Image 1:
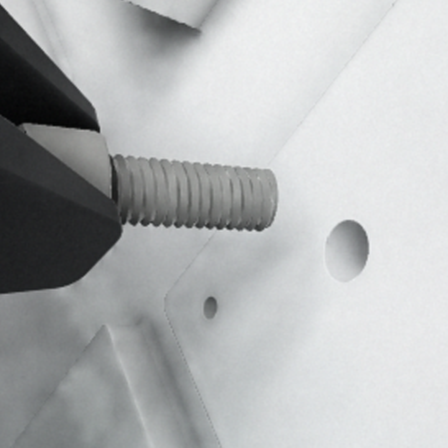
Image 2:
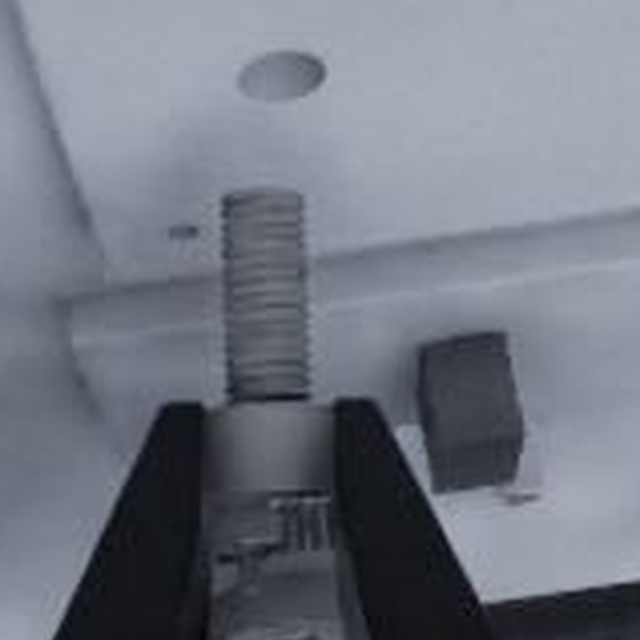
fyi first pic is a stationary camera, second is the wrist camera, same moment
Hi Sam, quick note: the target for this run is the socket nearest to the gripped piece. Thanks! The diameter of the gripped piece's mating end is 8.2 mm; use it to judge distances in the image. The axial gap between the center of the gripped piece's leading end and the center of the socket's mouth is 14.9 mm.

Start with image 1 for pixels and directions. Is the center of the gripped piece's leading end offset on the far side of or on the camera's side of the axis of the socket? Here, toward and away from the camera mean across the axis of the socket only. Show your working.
Image 1: leading end at (265, 200), socket at (345, 250)
Image 2: leading end at (263, 198), socket at (281, 79)
Let g be the gap along the axis, d the offset away from image 1's camera, and s the offset downward in image 1
s ≈ -4.8 mm
In image 1 it looks 11.1 mm out along the axis: 0.72 g + 0.7 d + 0.02 s = 11.1
In image 2 it looks -3.5 mm across the axis (right is positive): -0.79 d + 0.61 s = -3.5
Solving: g = 14.8 mm, d = 0.7 mm
Final answer: Far side
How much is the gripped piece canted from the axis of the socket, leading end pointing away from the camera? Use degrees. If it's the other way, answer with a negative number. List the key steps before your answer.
If it were straight, the gripped piece would be seen about 52° from end-on
It's seen about 67° from end-on
Its tail end leans 67 - 52 = 15° away from the camera, so its leading end points towards the camera
Final answer: -15
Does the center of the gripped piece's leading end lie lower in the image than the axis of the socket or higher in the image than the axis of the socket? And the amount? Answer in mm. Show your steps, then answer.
Leading end at (265, 200), socket at (345, 250)
Gap along the axis ≈ 14.9 mm
Pushed straight in, it lands at (347, 217)
Its miss has a component of 32.8 px up in the image
Scale that way ≈ 6.9 px/mm
Offset = 32.8 / 6.9 = 4.8 mm
Final answer: Higher, 4.8 mm
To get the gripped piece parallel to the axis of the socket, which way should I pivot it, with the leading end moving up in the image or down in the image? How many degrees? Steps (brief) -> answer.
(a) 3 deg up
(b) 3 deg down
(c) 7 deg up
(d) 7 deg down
Leading end at (265, 200)
20 mm back along its center line: (99, 188)
If it were straight, that would be at (120, 169)
The difference has a component of 21.8 px down in the image
At about 8.89 px/mm, that's 21.8 / 8.89 = 2.5 mm
Its tail end leans asin(2.5 / 20) = 7° that way, so its leading end points up in the image
Final answer: d
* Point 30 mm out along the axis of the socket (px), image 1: (157, 219)
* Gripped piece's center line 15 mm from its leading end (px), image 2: (267, 354)
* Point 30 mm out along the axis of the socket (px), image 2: (325, 350)
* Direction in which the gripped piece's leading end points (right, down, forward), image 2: [-0.03, -0.99, 0.13]
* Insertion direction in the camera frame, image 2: [-0.14, -0.91, 0.38]
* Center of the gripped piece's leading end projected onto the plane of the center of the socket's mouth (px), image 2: (243, 66)
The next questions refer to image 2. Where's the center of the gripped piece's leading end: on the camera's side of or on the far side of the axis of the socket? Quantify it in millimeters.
Camera's side, 3.2 mm
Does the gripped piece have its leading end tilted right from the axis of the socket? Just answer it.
Yes
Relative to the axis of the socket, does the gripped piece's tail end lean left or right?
Left
